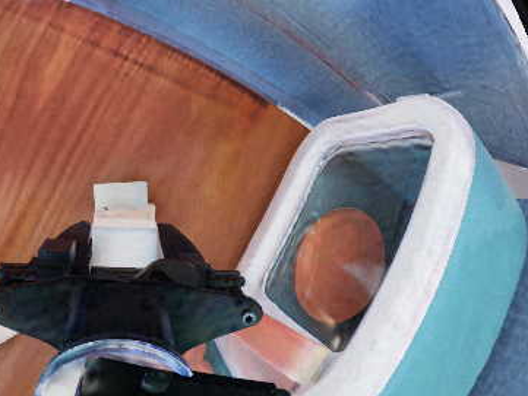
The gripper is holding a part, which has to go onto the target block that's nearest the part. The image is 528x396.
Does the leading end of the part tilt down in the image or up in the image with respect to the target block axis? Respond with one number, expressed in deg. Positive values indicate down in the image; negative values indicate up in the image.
-9
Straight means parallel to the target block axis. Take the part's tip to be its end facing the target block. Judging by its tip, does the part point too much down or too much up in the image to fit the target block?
up
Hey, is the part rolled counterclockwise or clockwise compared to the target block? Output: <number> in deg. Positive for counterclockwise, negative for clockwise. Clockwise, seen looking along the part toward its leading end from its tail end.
-6
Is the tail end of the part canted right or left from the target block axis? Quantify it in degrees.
0°
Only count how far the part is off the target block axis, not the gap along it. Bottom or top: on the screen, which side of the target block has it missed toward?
bottom
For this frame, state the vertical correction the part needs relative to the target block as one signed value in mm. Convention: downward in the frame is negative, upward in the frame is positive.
+2.7 mm
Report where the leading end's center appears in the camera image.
(123, 246)
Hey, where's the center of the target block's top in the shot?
(123, 237)
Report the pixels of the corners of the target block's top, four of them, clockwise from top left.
(93, 213), (149, 209), (152, 262), (97, 265)
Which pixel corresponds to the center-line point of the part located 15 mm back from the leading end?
(123, 257)
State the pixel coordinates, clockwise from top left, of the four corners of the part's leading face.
(94, 217), (155, 219), (151, 273), (93, 271)
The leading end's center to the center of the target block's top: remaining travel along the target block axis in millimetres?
Unclear from nearly end-on: about 1 to 20 mm. A side view would help.
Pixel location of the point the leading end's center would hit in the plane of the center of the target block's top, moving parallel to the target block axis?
(123, 242)
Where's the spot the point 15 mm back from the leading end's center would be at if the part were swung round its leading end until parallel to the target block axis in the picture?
(123, 252)
